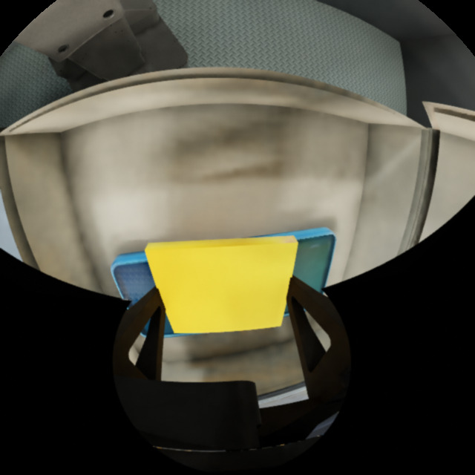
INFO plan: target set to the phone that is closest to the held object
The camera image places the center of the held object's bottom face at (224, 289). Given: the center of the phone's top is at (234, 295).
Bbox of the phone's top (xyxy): [106, 231, 339, 340]
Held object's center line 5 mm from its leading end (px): (224, 295)
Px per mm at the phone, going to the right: 1.3
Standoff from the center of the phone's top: 12.5 mm
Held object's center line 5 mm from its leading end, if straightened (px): (225, 294)
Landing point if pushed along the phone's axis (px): (221, 278)
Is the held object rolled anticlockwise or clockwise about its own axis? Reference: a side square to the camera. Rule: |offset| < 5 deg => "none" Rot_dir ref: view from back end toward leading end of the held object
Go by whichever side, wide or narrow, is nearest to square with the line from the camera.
none
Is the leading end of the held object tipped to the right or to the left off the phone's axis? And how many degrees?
8 deg right
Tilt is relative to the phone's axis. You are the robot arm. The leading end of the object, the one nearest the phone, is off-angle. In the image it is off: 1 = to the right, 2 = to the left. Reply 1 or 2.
1
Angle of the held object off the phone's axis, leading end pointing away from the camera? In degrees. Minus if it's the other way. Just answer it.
-2
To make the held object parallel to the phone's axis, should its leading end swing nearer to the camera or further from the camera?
Further
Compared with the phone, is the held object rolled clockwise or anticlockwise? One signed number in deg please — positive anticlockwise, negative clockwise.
-1
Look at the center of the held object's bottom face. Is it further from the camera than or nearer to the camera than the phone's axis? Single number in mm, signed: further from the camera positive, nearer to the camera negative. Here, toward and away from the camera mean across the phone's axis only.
-19.4
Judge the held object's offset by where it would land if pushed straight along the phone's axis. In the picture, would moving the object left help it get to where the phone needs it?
No
